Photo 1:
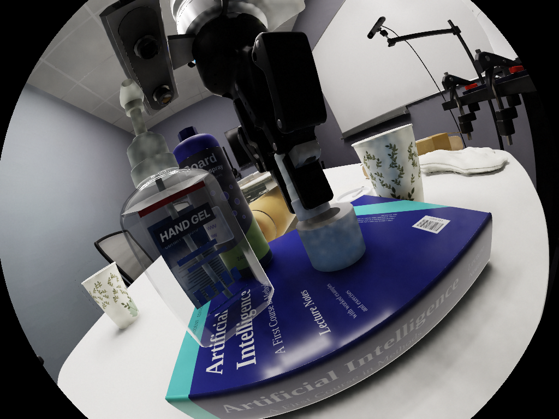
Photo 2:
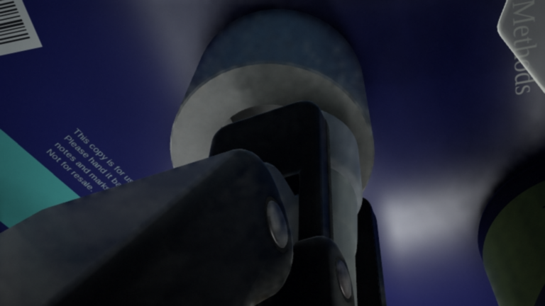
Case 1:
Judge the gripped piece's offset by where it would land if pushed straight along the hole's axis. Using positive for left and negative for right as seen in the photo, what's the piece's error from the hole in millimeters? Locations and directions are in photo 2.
-5.7 mm

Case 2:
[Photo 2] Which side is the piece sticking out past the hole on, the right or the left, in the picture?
right

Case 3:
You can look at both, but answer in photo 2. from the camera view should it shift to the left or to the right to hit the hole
to the left

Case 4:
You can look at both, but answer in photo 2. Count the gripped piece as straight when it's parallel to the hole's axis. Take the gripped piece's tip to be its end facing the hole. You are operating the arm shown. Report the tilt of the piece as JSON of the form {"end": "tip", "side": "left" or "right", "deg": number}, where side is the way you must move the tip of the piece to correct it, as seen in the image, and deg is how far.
{"end": "tip", "side": "right", "deg": 2}

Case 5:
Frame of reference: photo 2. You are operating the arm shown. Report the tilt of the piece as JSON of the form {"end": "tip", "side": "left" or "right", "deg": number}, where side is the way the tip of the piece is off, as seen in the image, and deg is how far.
{"end": "tip", "side": "left", "deg": 2}

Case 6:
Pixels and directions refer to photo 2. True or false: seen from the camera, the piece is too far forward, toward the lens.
True

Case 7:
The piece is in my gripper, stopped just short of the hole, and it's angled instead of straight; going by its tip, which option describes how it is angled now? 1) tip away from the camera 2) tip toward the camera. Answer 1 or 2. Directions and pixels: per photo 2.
2

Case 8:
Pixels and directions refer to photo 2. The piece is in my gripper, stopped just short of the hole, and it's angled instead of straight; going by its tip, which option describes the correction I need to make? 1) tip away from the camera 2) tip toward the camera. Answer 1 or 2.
1

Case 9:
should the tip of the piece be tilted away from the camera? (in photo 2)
yes
